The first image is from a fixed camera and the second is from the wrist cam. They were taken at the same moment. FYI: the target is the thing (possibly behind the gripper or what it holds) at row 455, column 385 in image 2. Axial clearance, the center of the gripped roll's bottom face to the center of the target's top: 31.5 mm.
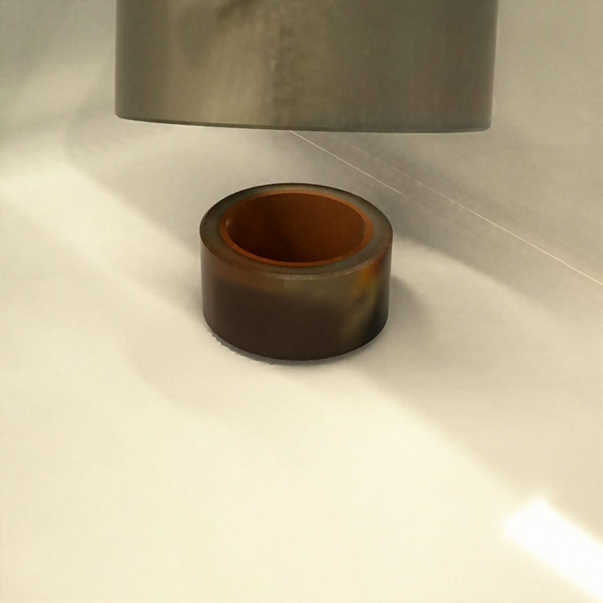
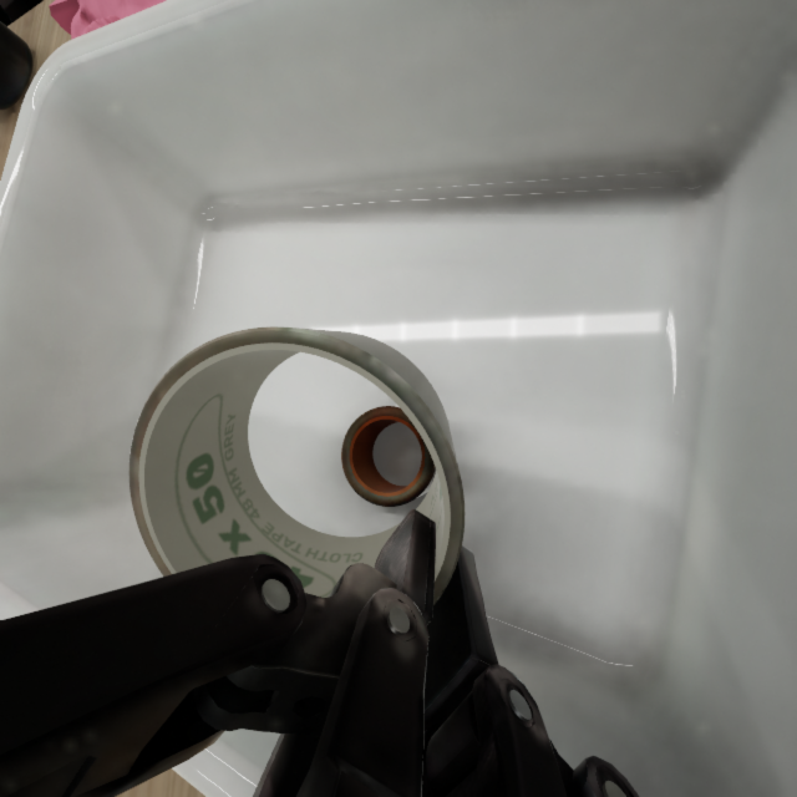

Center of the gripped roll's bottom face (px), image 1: (303, 122)
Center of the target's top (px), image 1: (295, 226)
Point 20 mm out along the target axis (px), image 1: (296, 153)
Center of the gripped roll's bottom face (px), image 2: (340, 446)
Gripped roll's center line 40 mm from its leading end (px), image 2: (301, 495)
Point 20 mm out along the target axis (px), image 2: (367, 457)
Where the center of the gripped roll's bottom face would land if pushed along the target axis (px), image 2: (374, 445)
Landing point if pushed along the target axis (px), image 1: (301, 241)
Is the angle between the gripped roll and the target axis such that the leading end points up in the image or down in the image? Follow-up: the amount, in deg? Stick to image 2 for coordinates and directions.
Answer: Up, 19 degrees
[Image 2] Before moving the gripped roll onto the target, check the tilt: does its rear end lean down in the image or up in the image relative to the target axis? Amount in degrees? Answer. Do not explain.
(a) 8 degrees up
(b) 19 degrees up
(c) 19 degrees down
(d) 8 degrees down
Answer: c
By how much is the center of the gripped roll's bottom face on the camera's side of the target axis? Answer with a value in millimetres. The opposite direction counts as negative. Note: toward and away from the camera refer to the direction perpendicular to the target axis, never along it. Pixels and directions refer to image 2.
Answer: -5.7
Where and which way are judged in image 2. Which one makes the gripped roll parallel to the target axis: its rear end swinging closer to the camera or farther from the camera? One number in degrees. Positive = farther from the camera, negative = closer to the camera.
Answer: 13
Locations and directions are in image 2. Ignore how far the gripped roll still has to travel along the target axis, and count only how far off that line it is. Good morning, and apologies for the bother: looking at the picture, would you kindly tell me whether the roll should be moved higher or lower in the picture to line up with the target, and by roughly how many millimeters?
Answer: Lower, by 4.9 mm
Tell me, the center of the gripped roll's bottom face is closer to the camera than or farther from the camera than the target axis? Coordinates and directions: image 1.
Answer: Closer
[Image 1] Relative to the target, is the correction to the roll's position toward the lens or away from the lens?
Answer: Away from the lens
